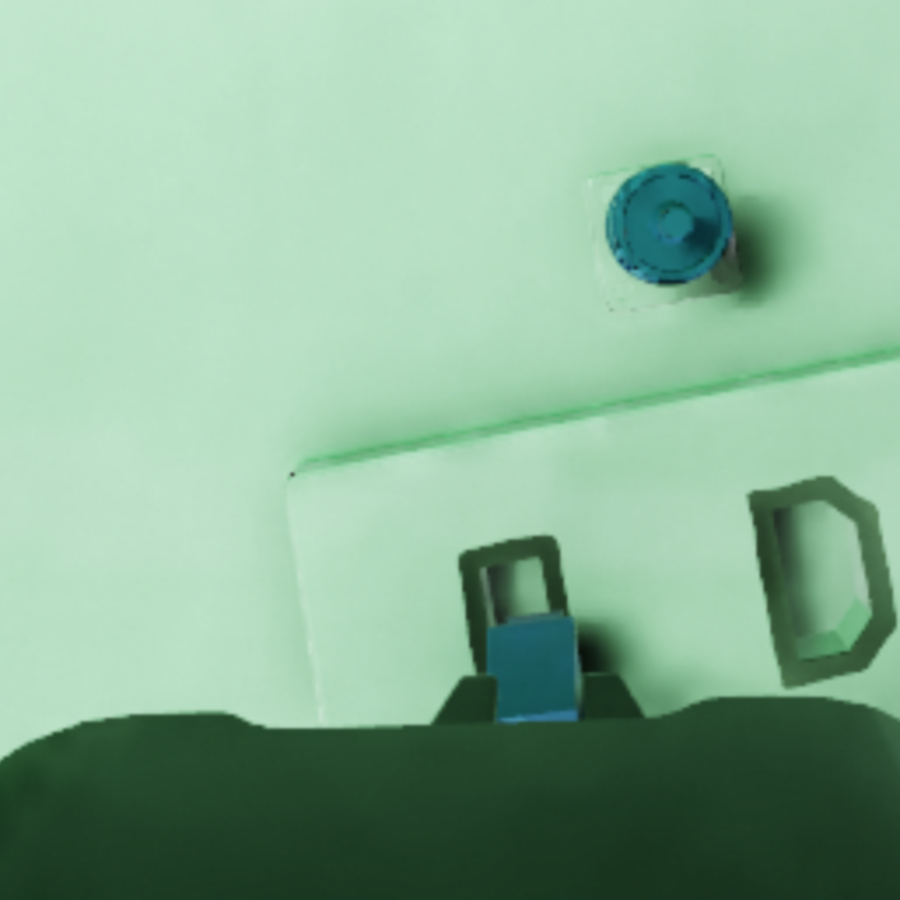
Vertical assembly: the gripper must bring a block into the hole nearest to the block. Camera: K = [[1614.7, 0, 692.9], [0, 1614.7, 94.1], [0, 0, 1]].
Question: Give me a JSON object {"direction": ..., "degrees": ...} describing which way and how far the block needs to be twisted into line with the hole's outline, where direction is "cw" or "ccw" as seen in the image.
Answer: {"direction": "ccw", "degrees": 3}

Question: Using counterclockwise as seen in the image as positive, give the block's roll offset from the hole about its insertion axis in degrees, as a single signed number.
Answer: -3

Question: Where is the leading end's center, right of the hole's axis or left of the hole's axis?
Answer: right

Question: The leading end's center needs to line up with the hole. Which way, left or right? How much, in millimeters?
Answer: 2.6 mm left

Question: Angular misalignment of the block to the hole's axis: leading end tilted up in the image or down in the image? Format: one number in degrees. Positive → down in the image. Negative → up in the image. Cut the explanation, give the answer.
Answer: -1

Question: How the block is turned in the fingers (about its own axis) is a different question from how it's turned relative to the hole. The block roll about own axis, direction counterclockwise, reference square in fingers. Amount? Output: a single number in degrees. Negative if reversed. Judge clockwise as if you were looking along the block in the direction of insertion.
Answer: 6

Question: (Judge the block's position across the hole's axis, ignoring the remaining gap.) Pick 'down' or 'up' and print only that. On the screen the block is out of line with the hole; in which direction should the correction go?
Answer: up

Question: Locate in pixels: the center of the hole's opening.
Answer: [523, 644]

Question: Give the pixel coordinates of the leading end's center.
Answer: [543, 692]

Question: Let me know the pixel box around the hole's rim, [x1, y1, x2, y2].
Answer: [478, 555, 568, 732]

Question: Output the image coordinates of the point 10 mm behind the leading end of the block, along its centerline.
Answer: [541, 718]

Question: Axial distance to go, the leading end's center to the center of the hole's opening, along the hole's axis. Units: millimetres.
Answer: Unclear from nearly end-on: roughly 0 to 16 mm. A look from the side would settle it.

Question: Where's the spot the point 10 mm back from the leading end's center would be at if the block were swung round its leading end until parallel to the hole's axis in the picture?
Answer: [542, 716]

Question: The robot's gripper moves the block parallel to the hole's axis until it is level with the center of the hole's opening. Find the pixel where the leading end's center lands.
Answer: [544, 685]

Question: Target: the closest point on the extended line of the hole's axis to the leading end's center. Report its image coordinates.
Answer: [522, 650]

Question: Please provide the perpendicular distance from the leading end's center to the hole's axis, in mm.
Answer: 5.5
